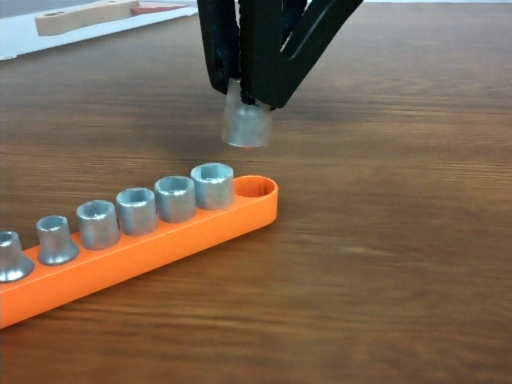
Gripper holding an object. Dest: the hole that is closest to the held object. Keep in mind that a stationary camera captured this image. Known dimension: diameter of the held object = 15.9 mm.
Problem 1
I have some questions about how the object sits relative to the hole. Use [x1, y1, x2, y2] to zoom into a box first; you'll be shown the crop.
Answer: [170, 80, 320, 230]
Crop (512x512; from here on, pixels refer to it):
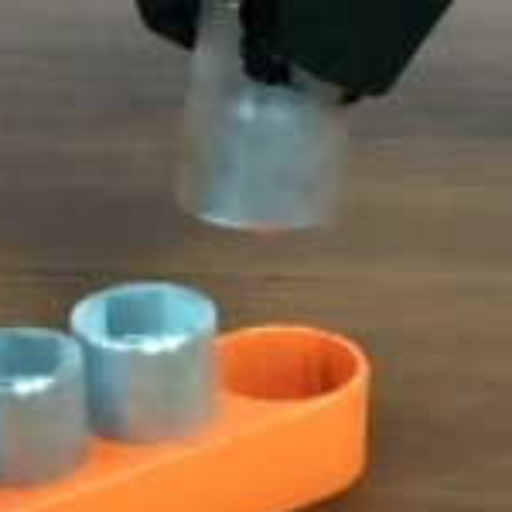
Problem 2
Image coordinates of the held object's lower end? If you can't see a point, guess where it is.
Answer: (254, 214)
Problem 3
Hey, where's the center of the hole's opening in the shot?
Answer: (281, 363)
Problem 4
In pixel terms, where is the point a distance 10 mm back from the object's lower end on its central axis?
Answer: (268, 113)
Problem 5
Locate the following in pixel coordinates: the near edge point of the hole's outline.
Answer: (282, 401)
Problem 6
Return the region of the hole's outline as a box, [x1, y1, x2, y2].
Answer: [204, 329, 358, 400]
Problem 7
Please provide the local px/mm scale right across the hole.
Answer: 9.6
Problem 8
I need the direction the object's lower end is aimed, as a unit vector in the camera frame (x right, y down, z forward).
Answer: [-0.14, 0.95, 0.29]
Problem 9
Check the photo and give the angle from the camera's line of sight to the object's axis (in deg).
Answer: 79 deg
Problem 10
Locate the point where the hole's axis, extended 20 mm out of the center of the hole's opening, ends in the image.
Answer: (279, 184)
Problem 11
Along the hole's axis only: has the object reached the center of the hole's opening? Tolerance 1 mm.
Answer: no
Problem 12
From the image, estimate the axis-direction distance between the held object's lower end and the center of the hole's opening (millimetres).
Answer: 17.9 mm
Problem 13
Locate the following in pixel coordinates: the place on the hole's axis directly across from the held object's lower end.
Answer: (279, 204)
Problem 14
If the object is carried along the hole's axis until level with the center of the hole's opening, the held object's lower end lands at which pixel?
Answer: (257, 374)
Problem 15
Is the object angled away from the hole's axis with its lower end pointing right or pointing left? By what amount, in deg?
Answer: left, 8 deg
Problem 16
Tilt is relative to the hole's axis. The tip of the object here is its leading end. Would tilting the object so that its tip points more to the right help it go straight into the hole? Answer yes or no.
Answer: yes
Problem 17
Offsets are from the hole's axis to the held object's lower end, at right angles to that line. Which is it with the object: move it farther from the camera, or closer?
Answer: Move it farther from the camera, 2.4 mm.
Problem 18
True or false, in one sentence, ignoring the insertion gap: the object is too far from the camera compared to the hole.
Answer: False, it is not too far from the camera.
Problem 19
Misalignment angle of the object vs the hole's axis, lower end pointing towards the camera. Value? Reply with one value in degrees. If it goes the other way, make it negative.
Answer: +11
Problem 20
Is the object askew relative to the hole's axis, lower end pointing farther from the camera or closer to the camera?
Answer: closer
